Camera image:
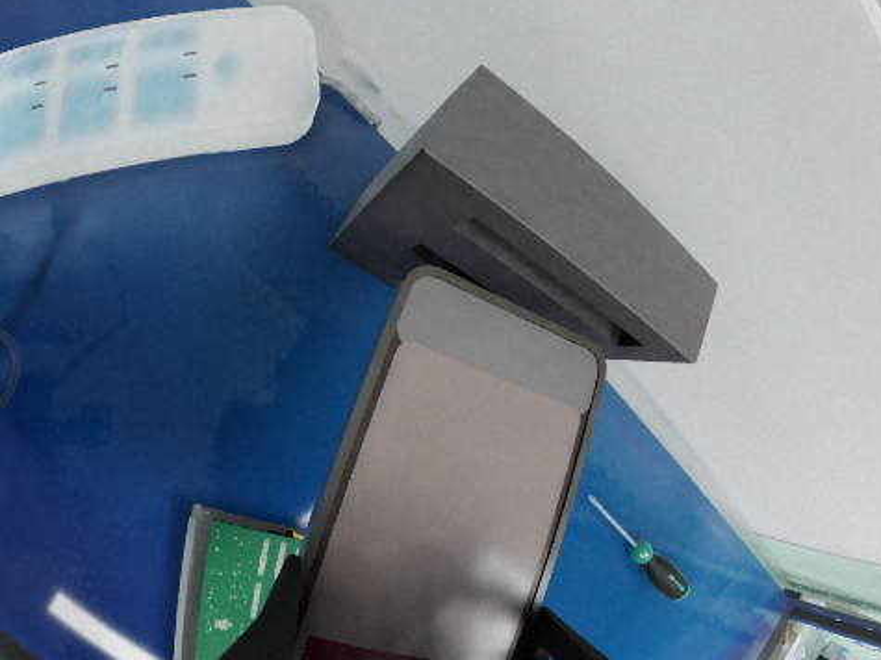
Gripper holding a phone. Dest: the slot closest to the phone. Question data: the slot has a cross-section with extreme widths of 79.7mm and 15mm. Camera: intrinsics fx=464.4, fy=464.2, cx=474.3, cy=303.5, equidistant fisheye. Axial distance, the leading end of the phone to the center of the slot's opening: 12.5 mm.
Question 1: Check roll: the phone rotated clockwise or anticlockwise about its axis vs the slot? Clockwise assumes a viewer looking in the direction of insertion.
anticlockwise
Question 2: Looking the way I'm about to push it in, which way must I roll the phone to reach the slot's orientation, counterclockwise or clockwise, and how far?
Clockwise, 7.0°.
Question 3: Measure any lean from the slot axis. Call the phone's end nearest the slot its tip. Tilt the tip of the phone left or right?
Right
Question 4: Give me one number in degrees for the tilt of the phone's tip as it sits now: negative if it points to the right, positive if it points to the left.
+8.1°
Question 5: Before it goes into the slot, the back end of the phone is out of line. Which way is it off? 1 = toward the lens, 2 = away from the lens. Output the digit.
1
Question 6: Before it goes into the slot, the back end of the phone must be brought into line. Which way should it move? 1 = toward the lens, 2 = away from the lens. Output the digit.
2
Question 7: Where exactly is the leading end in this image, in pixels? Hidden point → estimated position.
(513, 310)
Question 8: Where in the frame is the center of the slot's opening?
(557, 290)
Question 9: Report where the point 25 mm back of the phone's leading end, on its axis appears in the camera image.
(491, 382)
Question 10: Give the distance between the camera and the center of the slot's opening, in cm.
15.6 cm
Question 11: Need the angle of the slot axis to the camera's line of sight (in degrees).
68.2
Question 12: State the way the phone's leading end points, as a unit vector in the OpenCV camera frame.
[0.30, -0.89, 0.35]
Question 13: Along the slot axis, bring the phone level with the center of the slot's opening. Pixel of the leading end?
(528, 278)
